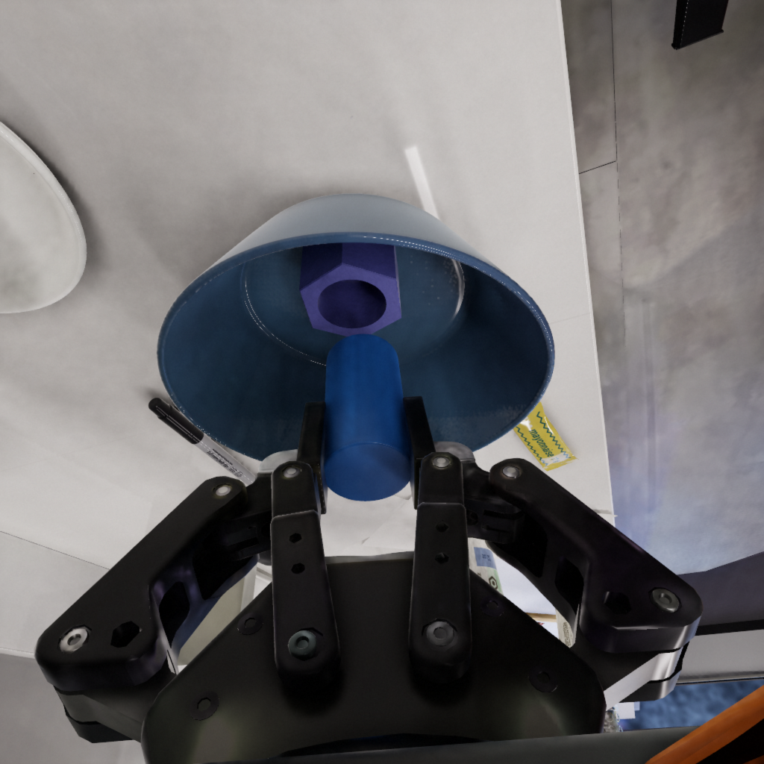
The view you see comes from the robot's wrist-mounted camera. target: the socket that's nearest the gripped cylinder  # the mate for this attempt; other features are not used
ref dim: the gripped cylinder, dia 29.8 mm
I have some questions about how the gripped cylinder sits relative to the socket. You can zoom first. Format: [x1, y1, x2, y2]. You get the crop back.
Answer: [200, 210, 550, 560]
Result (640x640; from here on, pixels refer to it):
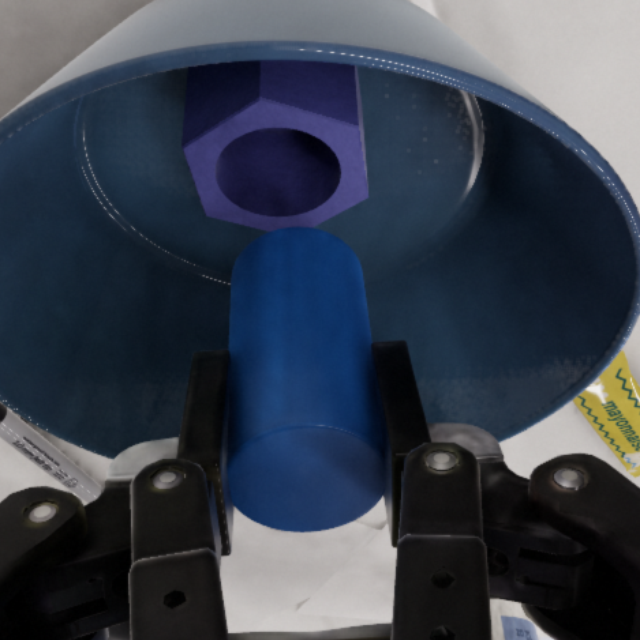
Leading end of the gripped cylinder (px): (297, 279)

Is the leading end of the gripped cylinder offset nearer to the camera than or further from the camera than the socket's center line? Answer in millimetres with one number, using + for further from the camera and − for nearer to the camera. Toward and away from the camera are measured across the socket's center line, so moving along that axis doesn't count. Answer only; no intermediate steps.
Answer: 3.4
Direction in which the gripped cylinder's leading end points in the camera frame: [-0.06, -0.64, 0.77]
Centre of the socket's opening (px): (278, 174)
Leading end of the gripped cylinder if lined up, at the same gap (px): (278, 270)
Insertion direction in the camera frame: [-0.03, -0.81, 0.59]

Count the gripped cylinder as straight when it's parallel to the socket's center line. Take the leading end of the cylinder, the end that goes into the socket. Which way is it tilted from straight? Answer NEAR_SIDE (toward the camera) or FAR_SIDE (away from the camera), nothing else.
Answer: FAR_SIDE

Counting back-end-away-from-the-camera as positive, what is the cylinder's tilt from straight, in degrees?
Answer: -14 degrees
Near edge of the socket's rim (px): (277, 127)
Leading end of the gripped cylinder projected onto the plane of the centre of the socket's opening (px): (295, 184)
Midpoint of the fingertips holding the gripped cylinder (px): (302, 387)
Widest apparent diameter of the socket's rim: 126 px
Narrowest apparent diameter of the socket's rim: 89 px
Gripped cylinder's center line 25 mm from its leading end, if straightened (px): (298, 372)

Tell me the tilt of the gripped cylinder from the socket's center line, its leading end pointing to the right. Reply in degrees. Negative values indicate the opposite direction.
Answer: -1
